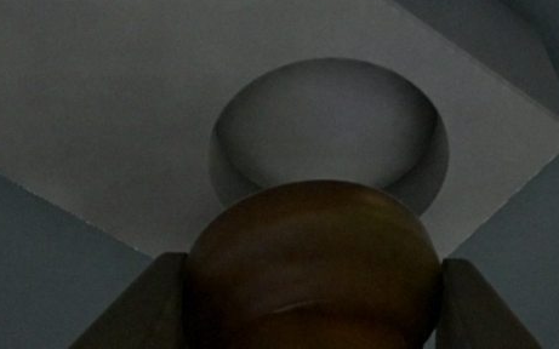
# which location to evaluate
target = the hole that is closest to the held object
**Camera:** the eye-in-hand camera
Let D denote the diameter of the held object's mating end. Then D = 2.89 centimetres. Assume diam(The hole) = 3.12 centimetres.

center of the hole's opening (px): (328, 160)
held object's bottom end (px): (309, 265)
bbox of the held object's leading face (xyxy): [183, 175, 432, 345]
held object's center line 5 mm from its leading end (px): (313, 302)
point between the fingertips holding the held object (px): (315, 298)
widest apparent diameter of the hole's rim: 242 px
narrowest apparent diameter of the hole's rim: 194 px
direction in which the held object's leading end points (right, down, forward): [-0.12, -0.55, 0.83]
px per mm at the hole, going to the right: 7.8
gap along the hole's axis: 19 mm
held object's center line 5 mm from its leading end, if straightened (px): (309, 298)
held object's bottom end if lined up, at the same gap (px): (334, 264)
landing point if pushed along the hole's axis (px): (306, 161)
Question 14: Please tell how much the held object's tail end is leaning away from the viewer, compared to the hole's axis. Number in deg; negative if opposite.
6.7
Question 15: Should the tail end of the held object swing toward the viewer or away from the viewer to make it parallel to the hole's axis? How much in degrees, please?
toward, 6.7 deg
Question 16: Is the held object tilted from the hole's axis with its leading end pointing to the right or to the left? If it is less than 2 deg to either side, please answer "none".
left
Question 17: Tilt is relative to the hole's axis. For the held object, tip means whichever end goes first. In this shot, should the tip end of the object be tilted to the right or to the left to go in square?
It should be tilted to the right.
